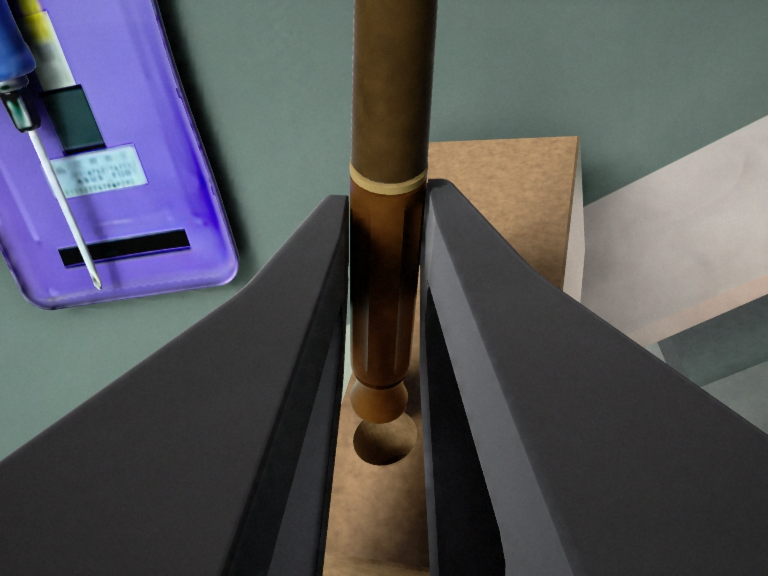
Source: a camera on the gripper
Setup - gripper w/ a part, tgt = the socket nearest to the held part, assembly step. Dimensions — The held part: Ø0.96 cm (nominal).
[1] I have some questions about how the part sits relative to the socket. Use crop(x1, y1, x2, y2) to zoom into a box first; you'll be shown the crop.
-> crop(190, 230, 470, 510)
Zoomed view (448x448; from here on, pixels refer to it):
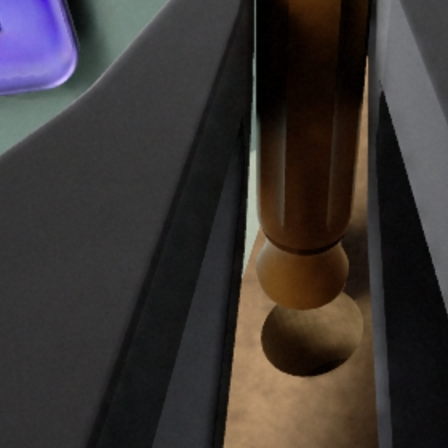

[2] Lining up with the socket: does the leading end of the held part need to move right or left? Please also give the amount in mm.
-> Left, 1.2 mm

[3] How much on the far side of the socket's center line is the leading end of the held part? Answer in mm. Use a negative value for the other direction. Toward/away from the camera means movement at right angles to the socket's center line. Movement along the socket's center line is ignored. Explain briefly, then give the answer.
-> Leading end at (302, 274), socket at (311, 330)
Gap along the axis ≈ 5.7 mm
Pushed straight in, it lands at (313, 305)
Its miss has a component of 22.3 px away from the camera
Scale that way ≈ 7.69 px/mm
Offset = 22.3 / 7.69 = 2.9 mm
Answer: 2.9

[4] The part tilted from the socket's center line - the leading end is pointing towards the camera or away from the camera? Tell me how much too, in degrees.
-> Away, 5°
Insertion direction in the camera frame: [0.22, 0.69, 0.69]
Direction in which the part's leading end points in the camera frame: [-0.03, 0.70, 0.71]
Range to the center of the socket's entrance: 12.8 cm
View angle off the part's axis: 36°
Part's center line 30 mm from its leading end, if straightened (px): (224, 73)
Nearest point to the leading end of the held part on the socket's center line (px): (299, 299)
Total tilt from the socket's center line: 14°
